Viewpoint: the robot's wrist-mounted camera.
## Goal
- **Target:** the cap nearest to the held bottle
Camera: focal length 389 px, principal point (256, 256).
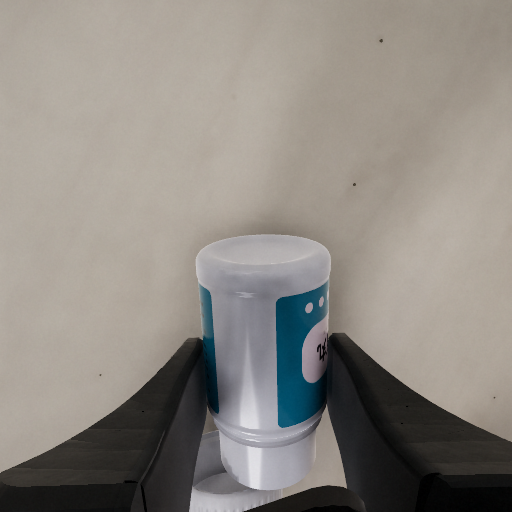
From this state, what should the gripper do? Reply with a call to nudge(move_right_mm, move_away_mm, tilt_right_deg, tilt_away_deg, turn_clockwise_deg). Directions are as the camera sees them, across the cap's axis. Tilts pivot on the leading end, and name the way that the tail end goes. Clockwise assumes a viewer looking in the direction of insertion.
nudge(-13.3, 3.4, 1, 10, 0)
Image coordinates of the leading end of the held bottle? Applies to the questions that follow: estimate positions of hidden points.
(268, 449)
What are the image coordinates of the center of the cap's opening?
(228, 457)
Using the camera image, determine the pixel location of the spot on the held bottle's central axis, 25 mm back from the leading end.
(266, 383)
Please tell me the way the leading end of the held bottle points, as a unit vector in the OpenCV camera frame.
[0.03, 0.96, 0.28]
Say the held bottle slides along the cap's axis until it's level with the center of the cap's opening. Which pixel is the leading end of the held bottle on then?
(268, 461)
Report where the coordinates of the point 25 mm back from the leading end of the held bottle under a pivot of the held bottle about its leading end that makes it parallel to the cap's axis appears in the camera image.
(266, 376)
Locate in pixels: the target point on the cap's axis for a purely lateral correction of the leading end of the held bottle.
(227, 445)
